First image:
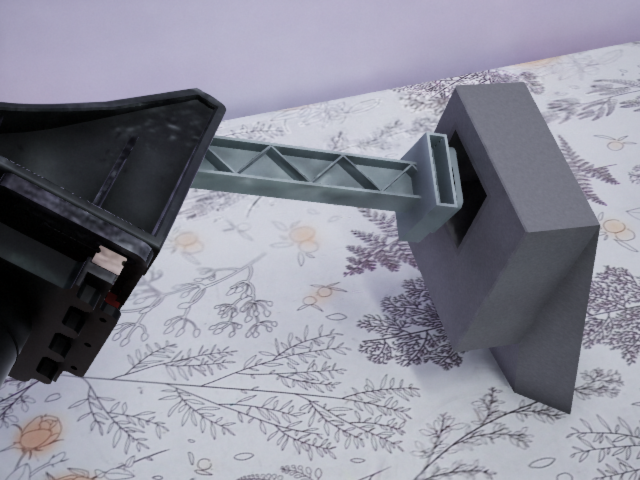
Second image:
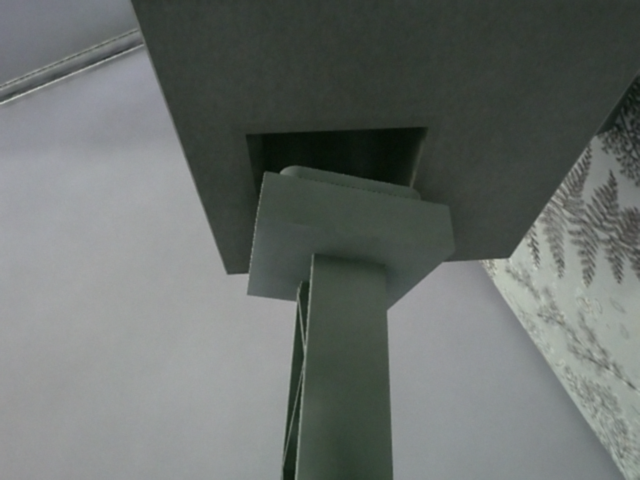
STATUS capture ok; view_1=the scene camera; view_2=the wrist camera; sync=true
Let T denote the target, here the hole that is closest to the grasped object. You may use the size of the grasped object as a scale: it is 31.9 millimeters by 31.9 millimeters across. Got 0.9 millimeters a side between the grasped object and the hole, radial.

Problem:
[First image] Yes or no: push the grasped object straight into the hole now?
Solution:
No. Tilt the grasped object's back end 10.6° down in the image, pivoting on its leading end. Roll it 12.5° counterclockwise, as seen from its back end. Then guide it straight in.

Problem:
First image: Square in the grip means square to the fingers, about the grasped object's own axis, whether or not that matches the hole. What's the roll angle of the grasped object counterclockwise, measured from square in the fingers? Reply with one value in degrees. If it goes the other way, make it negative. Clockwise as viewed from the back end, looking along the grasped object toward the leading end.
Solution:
-2.0

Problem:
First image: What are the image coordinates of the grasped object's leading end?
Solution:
(443, 190)

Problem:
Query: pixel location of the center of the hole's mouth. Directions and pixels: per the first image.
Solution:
(456, 189)

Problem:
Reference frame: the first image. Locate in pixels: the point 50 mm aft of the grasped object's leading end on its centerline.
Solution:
(327, 176)

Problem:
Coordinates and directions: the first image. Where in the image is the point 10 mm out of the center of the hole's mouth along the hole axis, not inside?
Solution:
(434, 191)

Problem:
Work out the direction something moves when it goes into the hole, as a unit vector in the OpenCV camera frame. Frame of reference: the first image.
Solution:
[0.92, -0.09, 0.38]

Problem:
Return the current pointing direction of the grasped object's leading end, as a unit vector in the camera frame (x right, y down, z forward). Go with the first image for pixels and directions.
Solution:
[0.91, 0.09, 0.39]

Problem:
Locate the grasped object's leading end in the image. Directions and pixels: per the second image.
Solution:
(337, 216)

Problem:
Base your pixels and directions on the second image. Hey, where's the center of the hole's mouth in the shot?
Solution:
(335, 196)

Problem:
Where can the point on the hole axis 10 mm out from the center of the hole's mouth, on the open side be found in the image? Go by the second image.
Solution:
(339, 231)

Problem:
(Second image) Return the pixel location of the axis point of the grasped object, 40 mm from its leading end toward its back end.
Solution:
(328, 431)

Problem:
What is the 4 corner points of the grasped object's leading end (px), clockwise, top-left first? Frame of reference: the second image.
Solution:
(281, 160), (426, 189), (376, 255), (266, 237)

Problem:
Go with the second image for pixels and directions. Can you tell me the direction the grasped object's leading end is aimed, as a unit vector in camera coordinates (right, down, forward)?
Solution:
[0.06, -0.86, 0.51]

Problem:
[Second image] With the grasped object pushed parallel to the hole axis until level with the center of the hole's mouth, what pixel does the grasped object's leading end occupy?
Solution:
(334, 196)

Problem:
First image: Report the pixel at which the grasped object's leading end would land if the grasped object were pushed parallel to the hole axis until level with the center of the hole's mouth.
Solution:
(456, 189)

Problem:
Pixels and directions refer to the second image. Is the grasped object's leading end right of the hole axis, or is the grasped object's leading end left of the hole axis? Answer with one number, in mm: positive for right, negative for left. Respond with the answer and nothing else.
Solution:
-0.1
